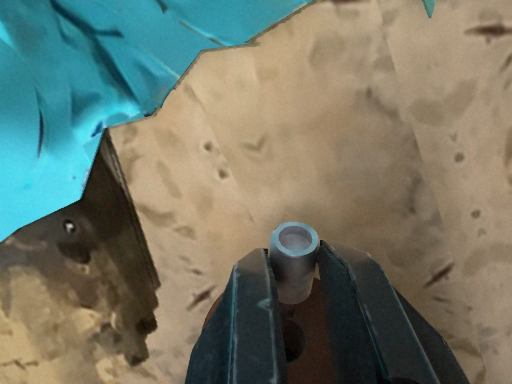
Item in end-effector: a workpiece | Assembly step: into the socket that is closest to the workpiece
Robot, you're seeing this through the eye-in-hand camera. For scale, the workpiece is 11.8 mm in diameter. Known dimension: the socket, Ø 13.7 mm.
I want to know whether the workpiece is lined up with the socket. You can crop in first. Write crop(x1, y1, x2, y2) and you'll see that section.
crop(210, 170, 420, 380)
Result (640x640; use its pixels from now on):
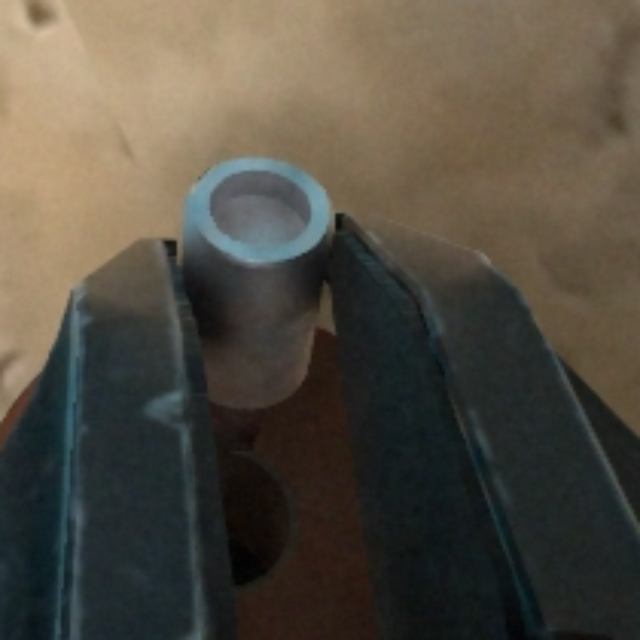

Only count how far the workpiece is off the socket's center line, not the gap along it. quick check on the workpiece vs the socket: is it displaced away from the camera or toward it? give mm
away from the camera, 4.1 mm

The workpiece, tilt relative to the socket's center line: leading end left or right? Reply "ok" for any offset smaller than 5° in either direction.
ok

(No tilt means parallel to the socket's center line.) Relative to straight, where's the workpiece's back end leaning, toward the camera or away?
It's leaning away from the camera.

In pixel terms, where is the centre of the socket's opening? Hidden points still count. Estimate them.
[221, 516]

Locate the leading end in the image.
[230, 448]

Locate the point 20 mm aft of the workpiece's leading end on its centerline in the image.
[245, 323]

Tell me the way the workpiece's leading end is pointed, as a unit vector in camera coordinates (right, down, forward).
[-0.02, 0.74, 0.67]

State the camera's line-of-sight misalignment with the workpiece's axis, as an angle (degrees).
31

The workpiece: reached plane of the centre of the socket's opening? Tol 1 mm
No

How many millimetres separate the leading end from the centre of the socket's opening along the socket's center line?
6.3 mm

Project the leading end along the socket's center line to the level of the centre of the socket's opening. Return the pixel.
[227, 477]

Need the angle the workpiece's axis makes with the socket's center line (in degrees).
5
